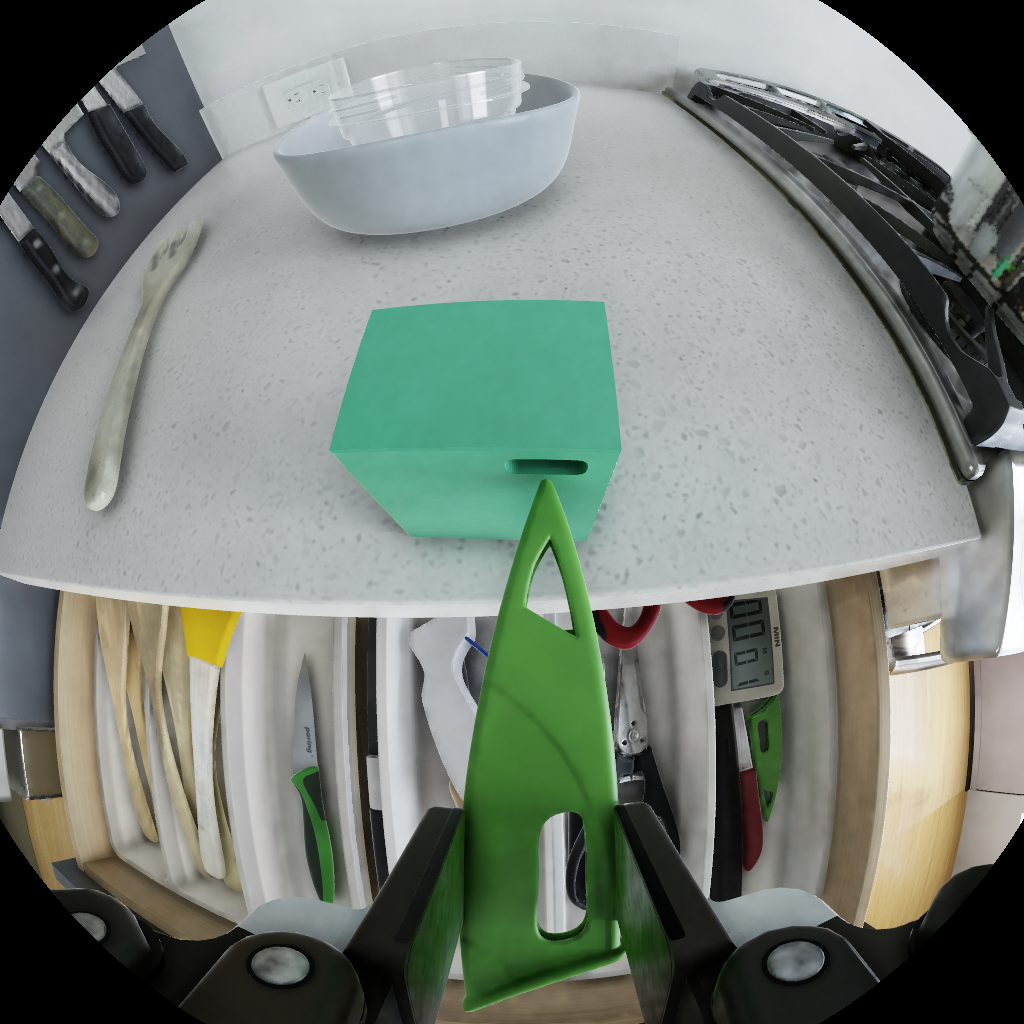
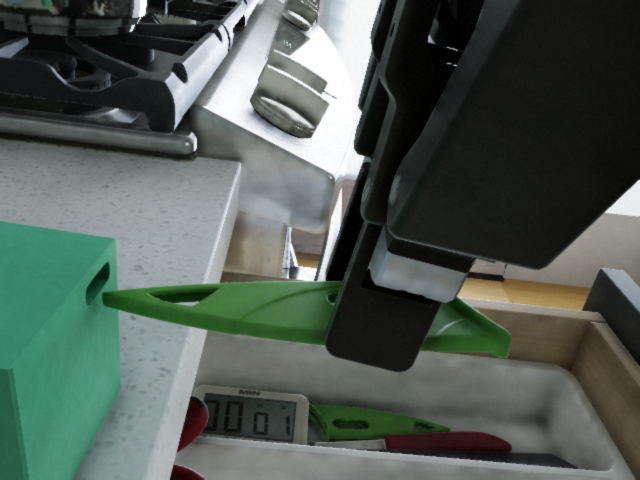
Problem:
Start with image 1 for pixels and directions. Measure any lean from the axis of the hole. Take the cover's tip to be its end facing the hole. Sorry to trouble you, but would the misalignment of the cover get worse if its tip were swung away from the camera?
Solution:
Yes
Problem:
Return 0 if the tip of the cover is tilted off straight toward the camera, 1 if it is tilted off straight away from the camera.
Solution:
1
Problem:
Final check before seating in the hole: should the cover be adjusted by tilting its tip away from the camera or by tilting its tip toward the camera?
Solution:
It should be adjusted by tilting its tip 6° toward the camera.
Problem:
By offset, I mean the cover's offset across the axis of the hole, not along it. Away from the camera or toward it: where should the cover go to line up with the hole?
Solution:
Toward it
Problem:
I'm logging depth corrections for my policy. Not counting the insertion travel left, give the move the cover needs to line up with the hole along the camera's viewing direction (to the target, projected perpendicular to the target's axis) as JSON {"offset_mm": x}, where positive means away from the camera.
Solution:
{"offset_mm": -5.0}
